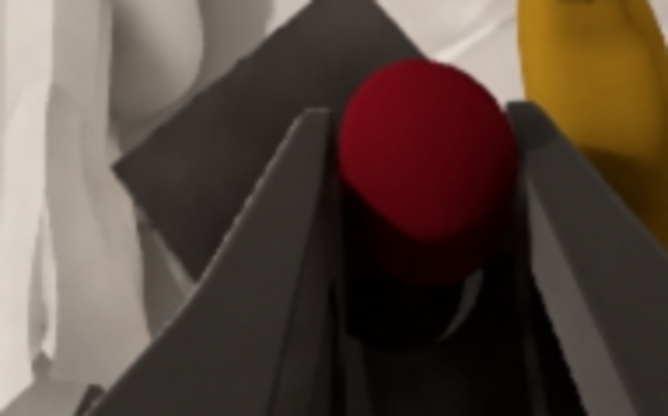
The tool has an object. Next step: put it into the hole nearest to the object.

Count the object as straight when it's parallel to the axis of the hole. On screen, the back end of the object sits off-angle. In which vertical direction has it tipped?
Down
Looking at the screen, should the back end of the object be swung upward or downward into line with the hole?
upward
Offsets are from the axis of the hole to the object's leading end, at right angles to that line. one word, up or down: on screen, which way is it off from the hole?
up
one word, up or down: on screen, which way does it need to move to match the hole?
down
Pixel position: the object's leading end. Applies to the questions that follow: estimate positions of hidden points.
(423, 190)
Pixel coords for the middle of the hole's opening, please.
(389, 245)
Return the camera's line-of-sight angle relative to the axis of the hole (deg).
8.7°
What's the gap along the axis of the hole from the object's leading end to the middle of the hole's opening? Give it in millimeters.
Unclear from nearly end-on: roughly 1 to 14 mm. A side view would help.
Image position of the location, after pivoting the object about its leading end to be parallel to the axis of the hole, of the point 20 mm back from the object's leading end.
(446, 148)
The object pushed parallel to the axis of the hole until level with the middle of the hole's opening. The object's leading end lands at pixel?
(420, 196)
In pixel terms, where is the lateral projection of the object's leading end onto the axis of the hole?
(391, 240)
